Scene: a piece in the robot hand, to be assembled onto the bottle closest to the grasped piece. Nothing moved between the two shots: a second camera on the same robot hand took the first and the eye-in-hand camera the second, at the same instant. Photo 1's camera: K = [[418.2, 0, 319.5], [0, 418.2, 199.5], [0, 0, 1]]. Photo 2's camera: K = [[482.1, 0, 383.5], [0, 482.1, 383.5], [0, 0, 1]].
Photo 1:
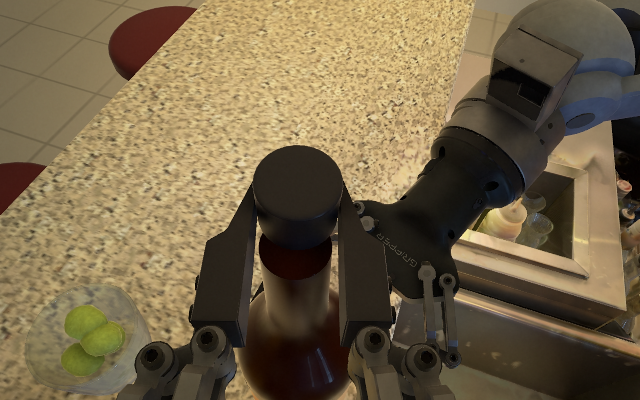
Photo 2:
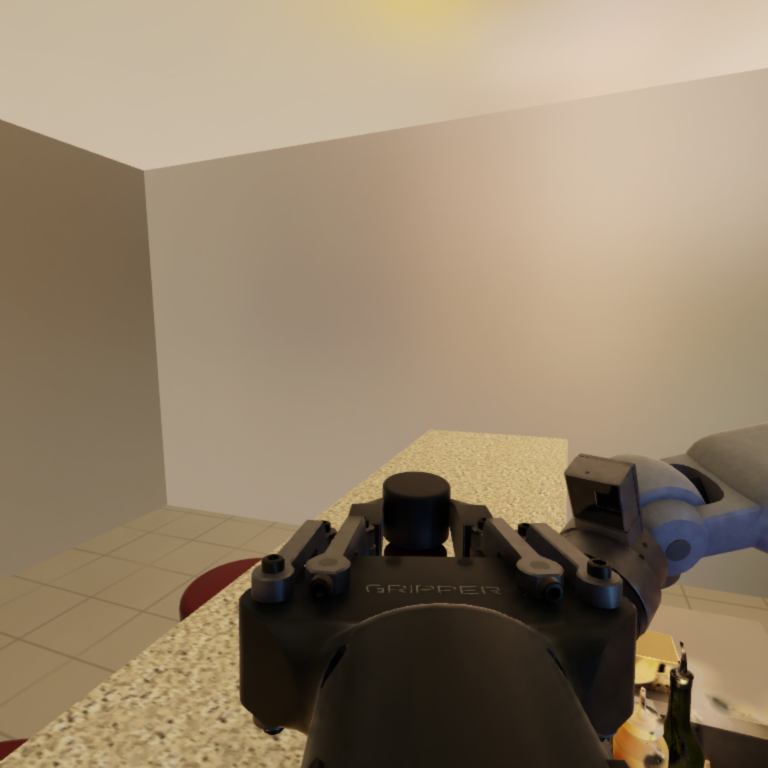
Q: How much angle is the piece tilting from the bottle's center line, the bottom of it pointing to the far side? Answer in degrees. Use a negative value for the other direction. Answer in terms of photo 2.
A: 5
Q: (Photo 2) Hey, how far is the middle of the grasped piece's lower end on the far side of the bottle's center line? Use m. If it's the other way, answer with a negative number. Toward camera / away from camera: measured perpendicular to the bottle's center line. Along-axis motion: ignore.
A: 0.0121
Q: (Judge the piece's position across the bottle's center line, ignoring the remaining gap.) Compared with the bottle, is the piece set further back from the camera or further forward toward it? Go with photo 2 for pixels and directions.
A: Further back
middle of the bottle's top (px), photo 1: [295, 244]
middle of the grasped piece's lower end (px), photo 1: [297, 213]
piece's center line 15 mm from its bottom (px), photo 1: [298, 193]
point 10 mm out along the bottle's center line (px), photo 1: [295, 230]
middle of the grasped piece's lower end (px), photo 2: [415, 531]
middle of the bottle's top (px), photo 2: [415, 550]
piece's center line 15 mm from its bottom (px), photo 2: [416, 501]
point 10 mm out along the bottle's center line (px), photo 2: [415, 528]
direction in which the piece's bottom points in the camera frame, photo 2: [-0.01, 0.98, 0.20]
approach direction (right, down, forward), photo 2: [0.01, 0.99, 0.12]
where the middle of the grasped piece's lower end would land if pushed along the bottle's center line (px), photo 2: [415, 537]
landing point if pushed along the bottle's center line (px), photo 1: [297, 217]
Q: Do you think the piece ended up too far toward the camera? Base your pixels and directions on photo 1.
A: No
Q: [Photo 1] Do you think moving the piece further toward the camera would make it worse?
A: No
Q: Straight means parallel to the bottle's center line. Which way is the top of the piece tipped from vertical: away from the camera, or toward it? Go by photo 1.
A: toward
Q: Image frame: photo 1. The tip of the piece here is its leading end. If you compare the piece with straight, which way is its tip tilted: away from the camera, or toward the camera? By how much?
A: Away from the camera, 5 degrees
